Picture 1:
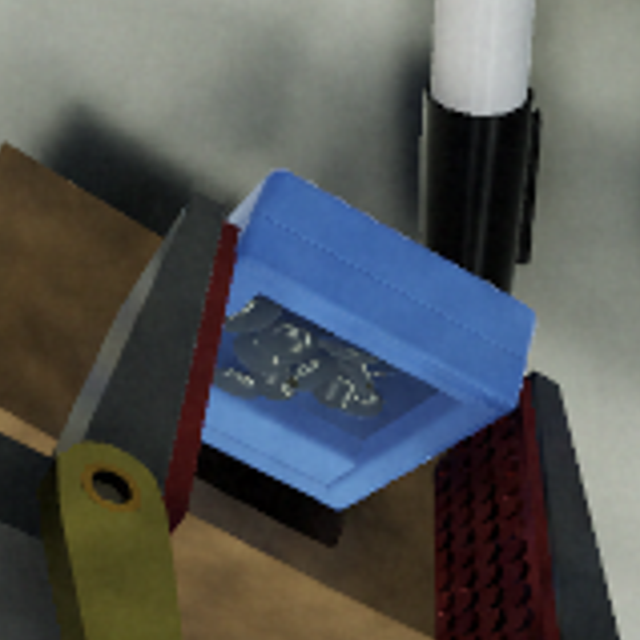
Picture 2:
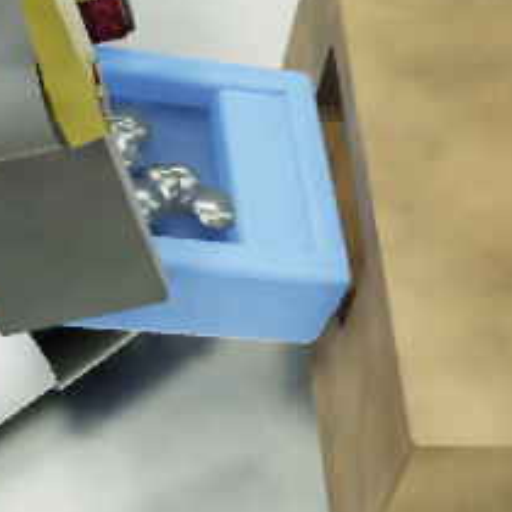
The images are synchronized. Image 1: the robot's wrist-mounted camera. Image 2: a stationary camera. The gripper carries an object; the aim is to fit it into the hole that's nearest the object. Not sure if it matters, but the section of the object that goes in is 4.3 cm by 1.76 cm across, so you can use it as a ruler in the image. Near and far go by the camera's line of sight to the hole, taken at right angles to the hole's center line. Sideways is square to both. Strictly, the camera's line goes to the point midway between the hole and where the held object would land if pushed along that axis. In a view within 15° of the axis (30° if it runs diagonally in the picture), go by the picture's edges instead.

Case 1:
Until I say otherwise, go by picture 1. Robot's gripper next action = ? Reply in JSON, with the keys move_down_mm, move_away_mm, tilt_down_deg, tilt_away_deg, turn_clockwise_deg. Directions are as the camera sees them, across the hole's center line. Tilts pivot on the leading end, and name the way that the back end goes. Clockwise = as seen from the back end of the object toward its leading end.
{"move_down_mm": 2.9, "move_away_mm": -3.0, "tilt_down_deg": -1, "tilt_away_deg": 8, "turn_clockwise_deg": 1}
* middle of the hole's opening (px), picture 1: [235, 442]
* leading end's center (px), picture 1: [241, 412]
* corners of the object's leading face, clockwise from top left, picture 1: [143, 309], [368, 427], [339, 514], [104, 395]
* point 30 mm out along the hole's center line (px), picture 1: [327, 362]
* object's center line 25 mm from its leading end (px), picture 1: [306, 360]
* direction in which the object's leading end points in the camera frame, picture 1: [-0.49, 0.43, 0.76]
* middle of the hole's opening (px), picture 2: [336, 183]
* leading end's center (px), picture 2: [315, 205]
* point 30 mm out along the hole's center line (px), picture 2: [143, 175]
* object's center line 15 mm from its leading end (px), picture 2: [224, 196]
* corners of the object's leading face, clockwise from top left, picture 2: [312, 70], [356, 282], [318, 349], [280, 139]
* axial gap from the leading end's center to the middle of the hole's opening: 2.7 mm
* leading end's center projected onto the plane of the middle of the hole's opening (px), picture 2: [332, 206]
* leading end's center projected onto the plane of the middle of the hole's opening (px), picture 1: [233, 419]
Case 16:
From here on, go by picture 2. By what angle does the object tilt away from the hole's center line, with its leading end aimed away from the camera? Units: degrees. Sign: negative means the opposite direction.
8
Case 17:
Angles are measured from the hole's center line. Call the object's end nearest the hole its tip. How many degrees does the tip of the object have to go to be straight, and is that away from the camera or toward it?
8°, toward the camera
